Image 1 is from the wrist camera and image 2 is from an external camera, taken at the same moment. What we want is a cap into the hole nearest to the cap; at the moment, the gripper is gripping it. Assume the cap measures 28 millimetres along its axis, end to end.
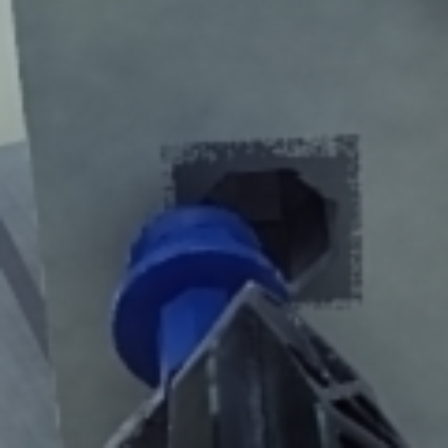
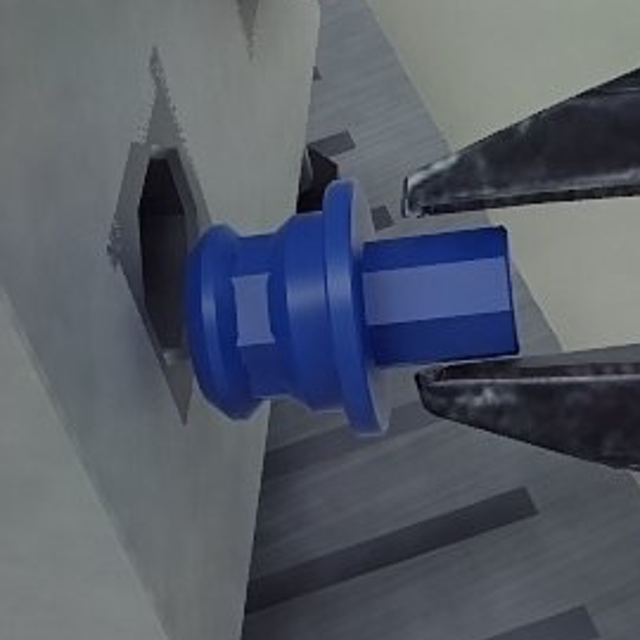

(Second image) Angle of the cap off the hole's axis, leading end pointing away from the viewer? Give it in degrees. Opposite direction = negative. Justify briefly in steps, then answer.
Leading end at (204, 325)
20 mm back along its center line: (422, 300)
If it were straight, that would be at (422, 314)
The difference has a component of 0.9 px away from the viewer
At about 1.34 px/mm, that's 0.9 / 1.34 = 0.7 mm
Its tail end leans asin(0.7 / 20) = 2° that way, so its leading end points toward the viewer
Final answer: -2
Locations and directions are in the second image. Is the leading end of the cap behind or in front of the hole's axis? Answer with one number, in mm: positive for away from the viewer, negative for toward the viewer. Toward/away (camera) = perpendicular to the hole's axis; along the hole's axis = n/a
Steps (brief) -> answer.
The second image: leading end at (204, 325), hole at (169, 253)
The first image: leading end at (193, 253), hole at (264, 231)
Let g be the gap along the axis, d the offset away from the second image's camera, and s the offset downward in the second image
s ≈ 6.9 mm
In the second image it looks 2.7 mm out along the axis: 0.96 g + 0.27 d - 0.01 s = 2.7
In the first image it looks -9.9 mm across the axis (right is positive): 0.65 d - 0.76 s = -9.9
Solving: g = 4.9 mm, d = -7.2 mm
Final answer: -7.2
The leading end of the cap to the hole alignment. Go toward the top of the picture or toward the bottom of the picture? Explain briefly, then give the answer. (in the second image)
Leading end at (204, 325), hole at (169, 253)
Gap along the axis ≈ 4.9 mm
Pushed straight in, it lands at (153, 328)
Its miss has a component of 73.8 px toward the bottom of the picture
Scale that way ≈ 10.62 px/mm
Offset = 73.8 / 10.62 = 6.9 mm
Final answer: Up
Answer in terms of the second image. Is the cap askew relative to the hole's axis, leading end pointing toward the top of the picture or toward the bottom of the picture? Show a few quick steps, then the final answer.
Leading end at (204, 325)
20 mm back along its center line: (422, 300)
If it were straight, that would be at (422, 314)
The difference has a component of 13.0 px toward the top of the picture
At about 11.29 px/mm, that's 13.0 / 11.29 = 1.2 mm
Its tail end leans asin(1.2 / 20) = 3° that way, so its leading end points toward the bottom of the picture
Final answer: Down
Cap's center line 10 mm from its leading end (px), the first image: (199, 298)
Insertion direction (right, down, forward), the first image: [-0.02, -0.37, 0.93]
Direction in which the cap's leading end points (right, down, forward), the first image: [-0.08, -0.36, 0.93]
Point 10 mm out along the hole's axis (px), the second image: (271, 246)
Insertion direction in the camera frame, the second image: [-0.97, 0.04, 0.23]
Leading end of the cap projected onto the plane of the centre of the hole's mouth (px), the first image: (193, 231)
